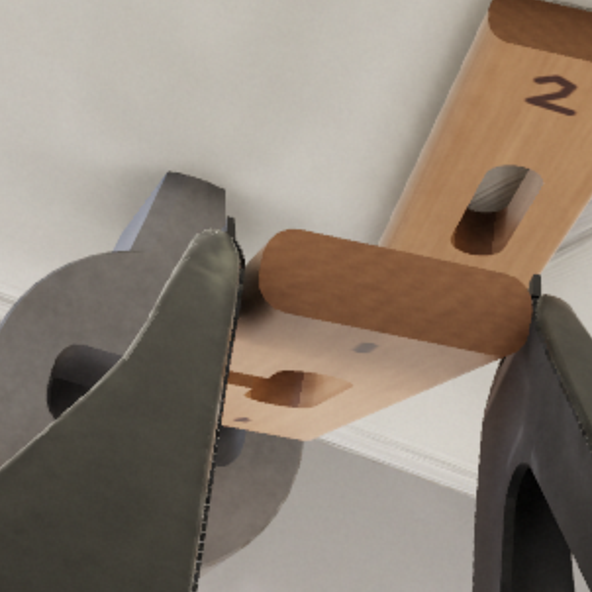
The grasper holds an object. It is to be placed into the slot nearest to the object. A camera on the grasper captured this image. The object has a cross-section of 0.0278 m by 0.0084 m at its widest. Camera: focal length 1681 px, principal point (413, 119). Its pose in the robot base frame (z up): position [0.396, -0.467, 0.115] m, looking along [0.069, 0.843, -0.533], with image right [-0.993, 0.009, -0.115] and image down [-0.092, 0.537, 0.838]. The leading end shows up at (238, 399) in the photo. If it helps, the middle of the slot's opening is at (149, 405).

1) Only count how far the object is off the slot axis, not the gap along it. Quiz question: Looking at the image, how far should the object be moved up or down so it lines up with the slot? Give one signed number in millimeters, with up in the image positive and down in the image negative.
+5 mm

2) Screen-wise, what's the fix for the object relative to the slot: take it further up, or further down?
Take it further up on the screen.

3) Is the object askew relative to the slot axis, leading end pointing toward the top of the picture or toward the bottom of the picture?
Up

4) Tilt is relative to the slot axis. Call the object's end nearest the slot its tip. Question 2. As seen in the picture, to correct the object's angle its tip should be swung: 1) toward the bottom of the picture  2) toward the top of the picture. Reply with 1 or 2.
1

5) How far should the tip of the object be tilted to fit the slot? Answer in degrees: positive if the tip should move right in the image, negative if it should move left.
-9°

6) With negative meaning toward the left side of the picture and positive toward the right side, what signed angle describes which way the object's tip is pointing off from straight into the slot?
+9°

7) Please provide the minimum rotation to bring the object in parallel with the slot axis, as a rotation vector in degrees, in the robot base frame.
[12, -6, -8]

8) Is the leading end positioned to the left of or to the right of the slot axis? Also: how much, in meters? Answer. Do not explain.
0.007 m right

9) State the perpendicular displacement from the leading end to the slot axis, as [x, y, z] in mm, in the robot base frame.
[7.0, -3.4, -3.8]

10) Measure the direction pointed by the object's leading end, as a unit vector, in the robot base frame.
[0.30, 0.92, -0.24]

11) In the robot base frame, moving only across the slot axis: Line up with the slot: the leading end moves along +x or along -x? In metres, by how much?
0.007 m +x

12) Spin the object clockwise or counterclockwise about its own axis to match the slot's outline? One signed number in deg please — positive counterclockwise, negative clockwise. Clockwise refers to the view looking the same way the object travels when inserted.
-3

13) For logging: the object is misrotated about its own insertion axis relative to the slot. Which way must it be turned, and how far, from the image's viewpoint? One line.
clockwise 3 degrees
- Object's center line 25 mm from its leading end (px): (269, 378)
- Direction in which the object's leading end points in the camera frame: [-0.27, 0.27, 0.93]

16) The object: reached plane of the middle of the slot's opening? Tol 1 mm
No
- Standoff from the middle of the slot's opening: 0.021 m
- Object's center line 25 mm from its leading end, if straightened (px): (301, 342)
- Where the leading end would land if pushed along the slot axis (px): (191, 441)
